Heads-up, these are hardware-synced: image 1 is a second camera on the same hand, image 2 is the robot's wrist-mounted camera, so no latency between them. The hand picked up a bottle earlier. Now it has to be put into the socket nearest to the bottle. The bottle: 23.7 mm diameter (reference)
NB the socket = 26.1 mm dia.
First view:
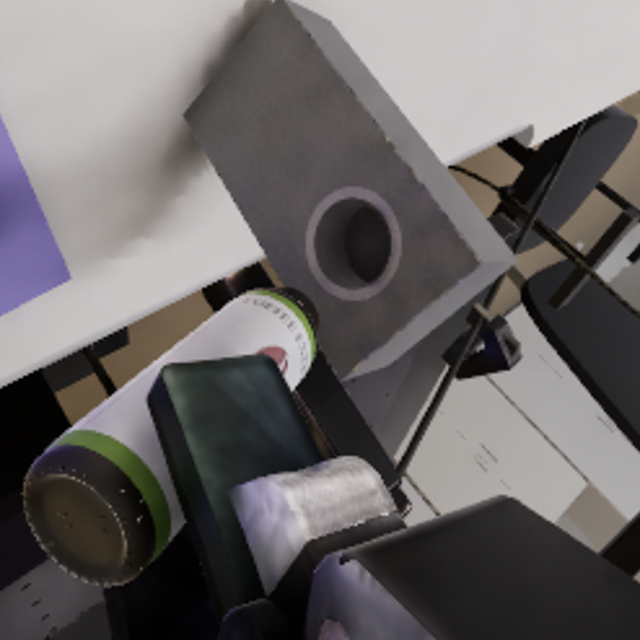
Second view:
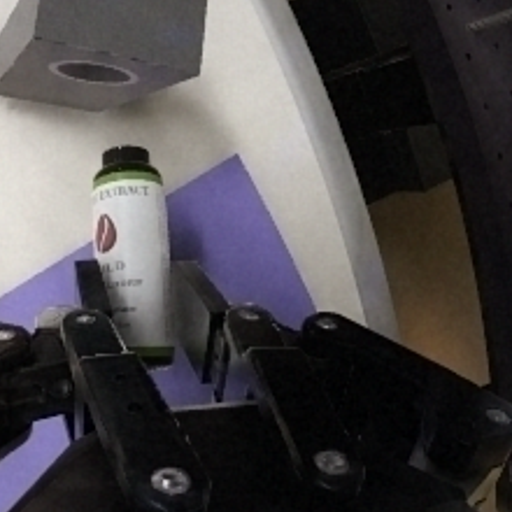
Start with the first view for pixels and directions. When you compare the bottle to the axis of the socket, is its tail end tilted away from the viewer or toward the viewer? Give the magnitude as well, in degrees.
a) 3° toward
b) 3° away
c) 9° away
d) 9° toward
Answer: d

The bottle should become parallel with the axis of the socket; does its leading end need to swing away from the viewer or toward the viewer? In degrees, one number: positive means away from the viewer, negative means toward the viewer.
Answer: -9

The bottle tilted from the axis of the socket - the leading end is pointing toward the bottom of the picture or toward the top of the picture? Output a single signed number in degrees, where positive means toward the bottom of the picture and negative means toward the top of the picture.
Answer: -20

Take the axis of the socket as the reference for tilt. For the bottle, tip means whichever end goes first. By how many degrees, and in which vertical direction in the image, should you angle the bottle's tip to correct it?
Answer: 20° down

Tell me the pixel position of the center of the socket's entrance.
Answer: [351, 243]

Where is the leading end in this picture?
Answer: [289, 317]

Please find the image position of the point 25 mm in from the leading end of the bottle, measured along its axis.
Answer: [236, 369]

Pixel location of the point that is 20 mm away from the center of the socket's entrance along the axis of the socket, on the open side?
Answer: [309, 243]

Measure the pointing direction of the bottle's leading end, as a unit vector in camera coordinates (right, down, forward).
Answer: [0.35, -0.26, 0.90]

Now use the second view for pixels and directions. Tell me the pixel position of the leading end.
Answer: [125, 155]

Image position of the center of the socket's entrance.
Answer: [93, 73]

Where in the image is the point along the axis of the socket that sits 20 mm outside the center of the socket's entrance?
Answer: [86, 127]

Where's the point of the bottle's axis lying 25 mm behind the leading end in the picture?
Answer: [130, 227]

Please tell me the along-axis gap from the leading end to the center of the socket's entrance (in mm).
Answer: 28.9

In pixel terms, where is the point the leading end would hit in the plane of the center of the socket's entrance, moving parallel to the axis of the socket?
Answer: [136, 72]

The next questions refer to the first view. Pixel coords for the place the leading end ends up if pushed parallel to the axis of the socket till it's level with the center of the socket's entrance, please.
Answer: [352, 306]
